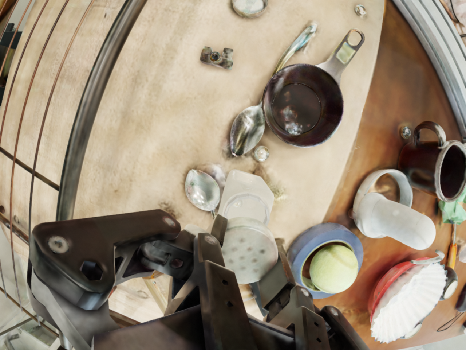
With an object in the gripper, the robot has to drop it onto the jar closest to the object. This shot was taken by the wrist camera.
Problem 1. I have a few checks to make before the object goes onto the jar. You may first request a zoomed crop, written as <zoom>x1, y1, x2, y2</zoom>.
<zoom>180, 170, 320, 310</zoom>
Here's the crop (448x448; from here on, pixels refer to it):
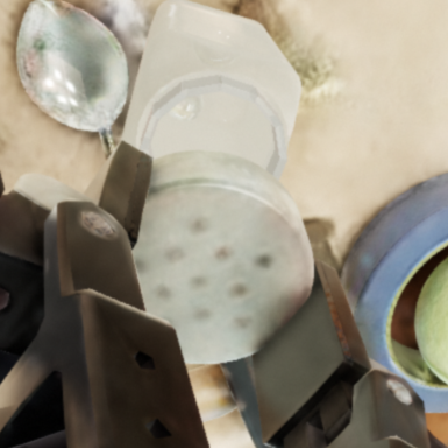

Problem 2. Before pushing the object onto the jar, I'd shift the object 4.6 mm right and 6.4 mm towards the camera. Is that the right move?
Yes. It's already straight, so go ahead.
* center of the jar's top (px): [214, 154]
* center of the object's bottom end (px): [201, 240]
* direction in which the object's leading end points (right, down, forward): [0.03, -0.17, 0.98]
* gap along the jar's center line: 31.9 mm
